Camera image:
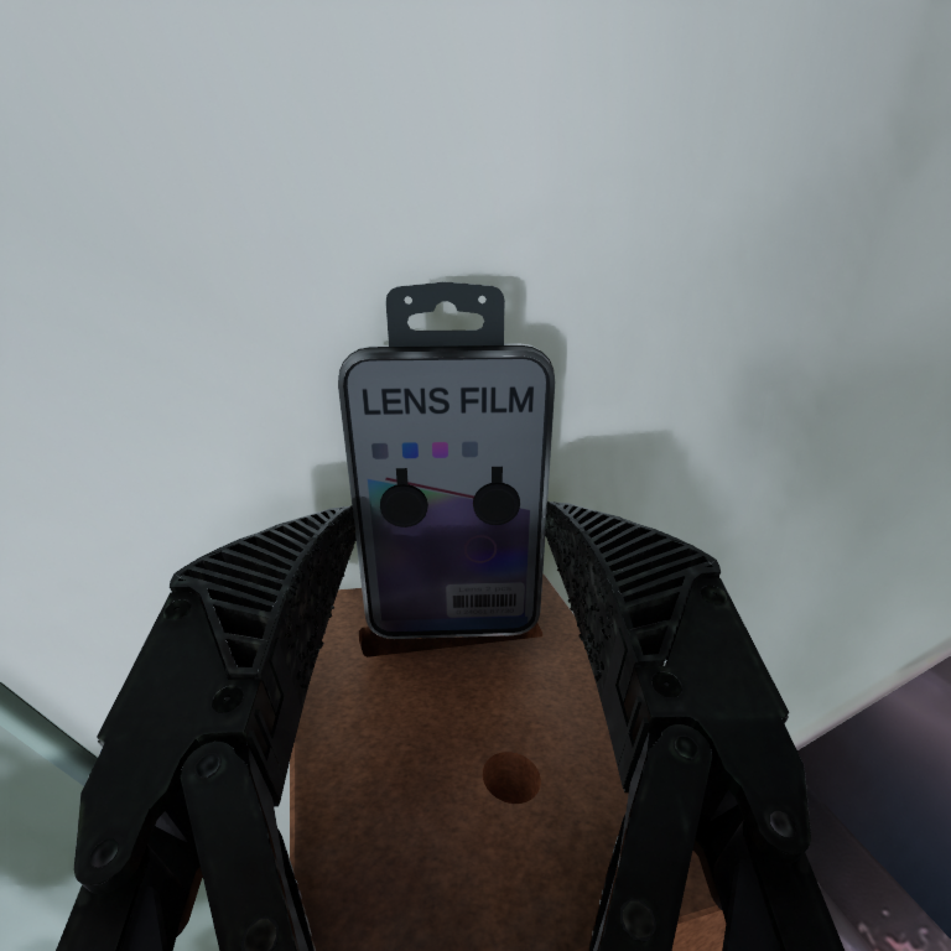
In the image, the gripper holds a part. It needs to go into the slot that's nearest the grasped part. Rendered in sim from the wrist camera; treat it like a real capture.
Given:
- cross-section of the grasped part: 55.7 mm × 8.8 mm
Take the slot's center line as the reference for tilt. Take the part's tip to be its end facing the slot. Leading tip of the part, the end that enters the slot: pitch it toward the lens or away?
Toward the lens

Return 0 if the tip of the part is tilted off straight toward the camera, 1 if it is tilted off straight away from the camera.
1

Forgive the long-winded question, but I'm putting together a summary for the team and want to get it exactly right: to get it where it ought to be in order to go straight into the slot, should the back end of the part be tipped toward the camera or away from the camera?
Away

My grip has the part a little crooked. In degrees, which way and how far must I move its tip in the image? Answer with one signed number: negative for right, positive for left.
6°

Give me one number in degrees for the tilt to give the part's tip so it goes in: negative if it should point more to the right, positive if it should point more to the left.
+6°

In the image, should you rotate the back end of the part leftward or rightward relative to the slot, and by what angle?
Rightward, 6°

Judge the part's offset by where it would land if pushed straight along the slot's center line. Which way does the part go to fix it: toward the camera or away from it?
Away from the camera, 3 mm.

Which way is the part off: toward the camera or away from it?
Toward the camera, 3 mm.

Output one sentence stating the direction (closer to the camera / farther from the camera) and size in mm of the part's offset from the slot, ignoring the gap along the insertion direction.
The part is 3 mm closer to the camera.

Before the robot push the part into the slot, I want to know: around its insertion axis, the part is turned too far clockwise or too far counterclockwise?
Too far clockwise

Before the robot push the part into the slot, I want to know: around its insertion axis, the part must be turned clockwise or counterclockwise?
Counterclockwise

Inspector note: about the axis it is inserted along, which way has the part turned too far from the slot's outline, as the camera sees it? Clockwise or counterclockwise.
clockwise
